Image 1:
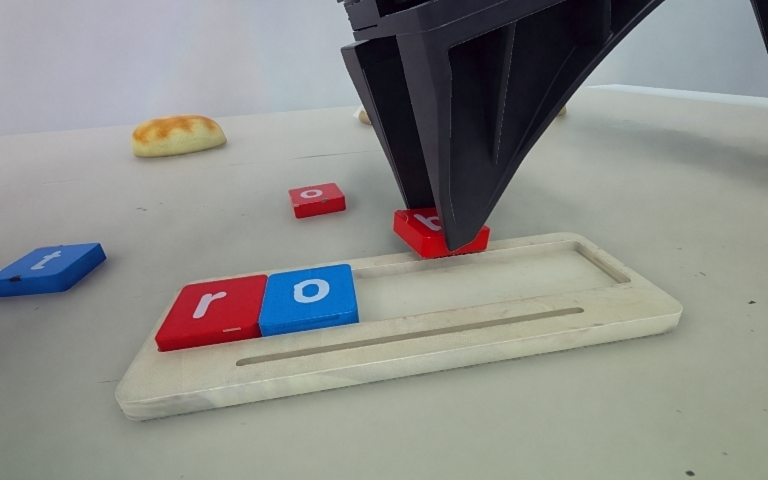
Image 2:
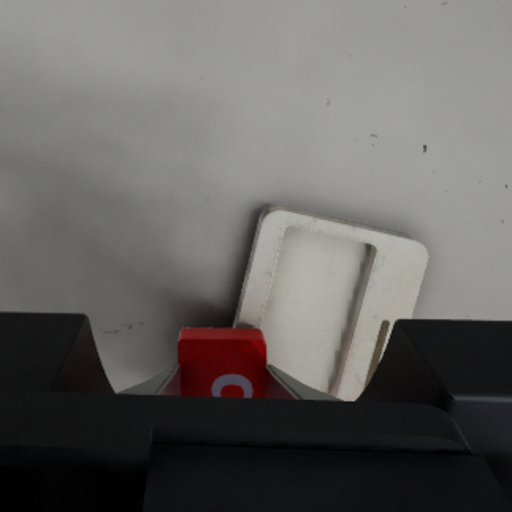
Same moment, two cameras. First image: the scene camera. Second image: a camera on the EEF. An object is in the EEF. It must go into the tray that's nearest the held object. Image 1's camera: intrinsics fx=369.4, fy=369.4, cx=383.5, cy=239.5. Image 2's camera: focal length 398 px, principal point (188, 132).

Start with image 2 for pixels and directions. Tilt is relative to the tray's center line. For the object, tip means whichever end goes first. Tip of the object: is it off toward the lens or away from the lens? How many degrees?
Away from the lens, 7°

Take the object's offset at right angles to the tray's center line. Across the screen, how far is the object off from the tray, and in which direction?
28.4 mm to the left

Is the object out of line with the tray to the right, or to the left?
left

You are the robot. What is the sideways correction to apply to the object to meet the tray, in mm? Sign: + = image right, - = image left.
+28.4 mm

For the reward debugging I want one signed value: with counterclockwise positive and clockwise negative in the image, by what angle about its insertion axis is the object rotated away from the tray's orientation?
14°

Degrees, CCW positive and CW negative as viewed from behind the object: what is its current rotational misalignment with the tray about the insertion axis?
14°

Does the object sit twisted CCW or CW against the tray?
It sits twisted 14° CCW.
